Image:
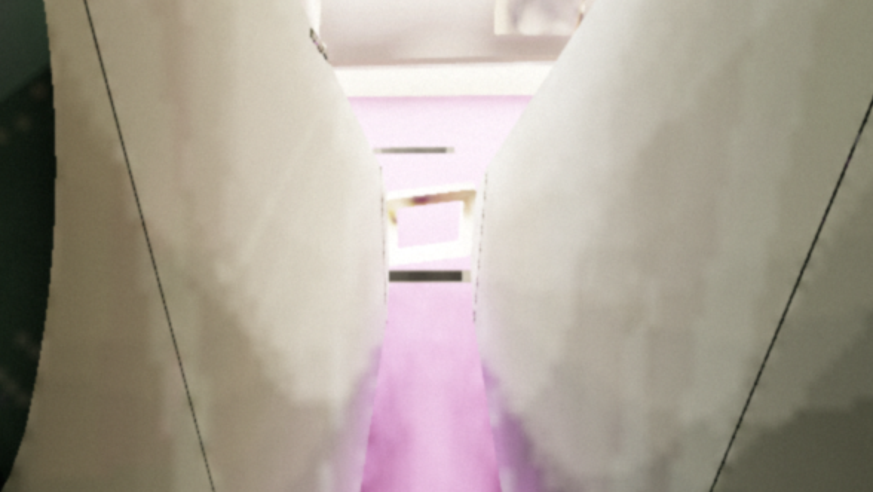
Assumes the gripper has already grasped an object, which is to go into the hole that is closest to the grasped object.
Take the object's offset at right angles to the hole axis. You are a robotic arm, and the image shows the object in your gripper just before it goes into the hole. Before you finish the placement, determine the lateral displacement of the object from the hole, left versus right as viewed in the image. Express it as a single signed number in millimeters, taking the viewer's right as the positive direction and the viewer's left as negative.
+1.7 mm
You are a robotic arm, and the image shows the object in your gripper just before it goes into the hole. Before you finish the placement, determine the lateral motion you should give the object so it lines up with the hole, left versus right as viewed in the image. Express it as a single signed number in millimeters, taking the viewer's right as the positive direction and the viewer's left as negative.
-1.7 mm
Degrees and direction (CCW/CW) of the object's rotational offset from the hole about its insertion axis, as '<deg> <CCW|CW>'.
11 CCW
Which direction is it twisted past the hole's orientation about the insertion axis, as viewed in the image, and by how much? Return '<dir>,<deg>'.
counterclockwise,11
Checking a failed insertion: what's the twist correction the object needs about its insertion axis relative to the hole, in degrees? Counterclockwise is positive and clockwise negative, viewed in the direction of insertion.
-11°
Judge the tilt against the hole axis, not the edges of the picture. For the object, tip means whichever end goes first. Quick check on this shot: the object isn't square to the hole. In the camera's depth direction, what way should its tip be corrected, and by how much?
Toward the camera, 12°
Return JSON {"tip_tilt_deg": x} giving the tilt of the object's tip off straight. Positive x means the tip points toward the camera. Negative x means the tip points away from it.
{"tip_tilt_deg": -12}
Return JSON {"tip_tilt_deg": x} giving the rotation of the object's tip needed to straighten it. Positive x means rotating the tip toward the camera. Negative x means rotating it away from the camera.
{"tip_tilt_deg": 12}
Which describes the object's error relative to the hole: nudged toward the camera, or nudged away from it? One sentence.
It's nudged toward the camera.
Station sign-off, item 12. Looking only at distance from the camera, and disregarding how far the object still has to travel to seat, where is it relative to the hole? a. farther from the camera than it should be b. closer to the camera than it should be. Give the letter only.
b
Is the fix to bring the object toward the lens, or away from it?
Away from the lens, 5.6 mm.
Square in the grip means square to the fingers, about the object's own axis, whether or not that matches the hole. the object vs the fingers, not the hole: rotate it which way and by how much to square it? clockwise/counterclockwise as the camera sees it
clockwise, 13°
